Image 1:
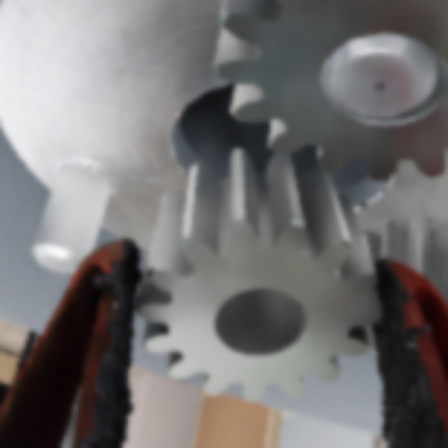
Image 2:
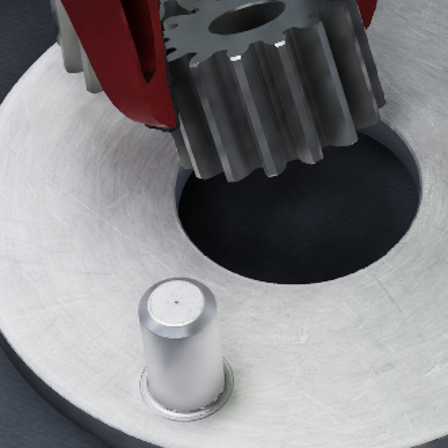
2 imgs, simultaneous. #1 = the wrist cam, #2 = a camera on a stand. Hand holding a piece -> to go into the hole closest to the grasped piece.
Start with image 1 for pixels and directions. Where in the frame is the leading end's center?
(255, 240)
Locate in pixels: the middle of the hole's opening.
(283, 160)
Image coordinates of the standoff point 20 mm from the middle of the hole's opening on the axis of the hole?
(273, 238)
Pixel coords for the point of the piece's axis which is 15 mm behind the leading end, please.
(258, 286)
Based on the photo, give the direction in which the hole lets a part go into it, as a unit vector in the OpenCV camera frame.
[0.18, -0.86, 0.48]
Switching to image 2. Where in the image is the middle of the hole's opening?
(297, 186)
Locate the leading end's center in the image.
(283, 131)
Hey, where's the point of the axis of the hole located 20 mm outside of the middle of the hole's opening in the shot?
(293, 121)
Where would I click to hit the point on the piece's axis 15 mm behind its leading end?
(261, 64)
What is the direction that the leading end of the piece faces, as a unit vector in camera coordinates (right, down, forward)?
[0.29, 0.88, 0.38]
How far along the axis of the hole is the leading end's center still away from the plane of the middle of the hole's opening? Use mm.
20.5 mm
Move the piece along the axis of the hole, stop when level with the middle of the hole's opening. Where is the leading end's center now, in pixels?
(287, 198)
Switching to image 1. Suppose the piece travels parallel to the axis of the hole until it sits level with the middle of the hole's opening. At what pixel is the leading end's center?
(266, 160)
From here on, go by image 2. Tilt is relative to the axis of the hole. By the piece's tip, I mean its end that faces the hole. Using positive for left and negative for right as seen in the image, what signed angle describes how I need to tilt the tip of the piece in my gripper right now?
13.3°
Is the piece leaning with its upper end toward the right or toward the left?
Its upper end is leaning toward the left.
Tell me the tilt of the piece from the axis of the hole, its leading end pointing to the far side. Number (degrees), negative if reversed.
-25.9
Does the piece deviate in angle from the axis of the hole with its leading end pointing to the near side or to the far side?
near side
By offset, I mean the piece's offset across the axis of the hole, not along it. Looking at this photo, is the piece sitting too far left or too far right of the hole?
It's sitting too far left.
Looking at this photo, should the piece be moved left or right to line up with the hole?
It should be moved right.
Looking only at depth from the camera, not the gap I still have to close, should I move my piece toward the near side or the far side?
Toward the far side.
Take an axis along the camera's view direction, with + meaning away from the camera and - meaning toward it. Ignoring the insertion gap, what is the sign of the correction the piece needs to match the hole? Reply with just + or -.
+
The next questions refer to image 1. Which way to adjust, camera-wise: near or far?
Near.
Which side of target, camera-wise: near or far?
Far.
